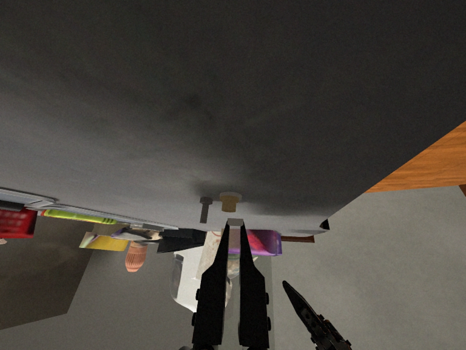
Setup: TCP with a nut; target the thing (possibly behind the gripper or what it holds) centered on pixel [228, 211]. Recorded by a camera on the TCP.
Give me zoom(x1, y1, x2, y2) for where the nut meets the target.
zoom(190, 170, 290, 270)
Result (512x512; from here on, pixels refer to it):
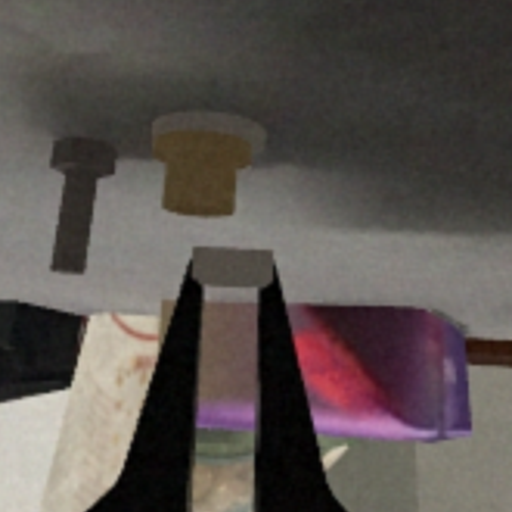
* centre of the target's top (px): (198, 209)
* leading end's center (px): (233, 248)
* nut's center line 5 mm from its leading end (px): (231, 285)
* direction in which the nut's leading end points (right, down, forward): [0.05, -0.95, 0.30]
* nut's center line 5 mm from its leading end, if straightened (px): (231, 285)
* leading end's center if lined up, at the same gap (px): (196, 236)
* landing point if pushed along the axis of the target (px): (234, 224)
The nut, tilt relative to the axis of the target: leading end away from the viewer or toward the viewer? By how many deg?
8° toward
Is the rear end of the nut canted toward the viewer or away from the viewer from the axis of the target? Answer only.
away
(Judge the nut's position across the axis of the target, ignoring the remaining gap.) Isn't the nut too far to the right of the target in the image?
Yes
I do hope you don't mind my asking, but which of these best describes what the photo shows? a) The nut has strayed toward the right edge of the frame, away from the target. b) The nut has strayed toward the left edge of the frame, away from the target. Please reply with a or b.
a
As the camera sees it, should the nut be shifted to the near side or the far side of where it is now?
the near side
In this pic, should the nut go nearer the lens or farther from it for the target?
Nearer
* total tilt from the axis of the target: 8°
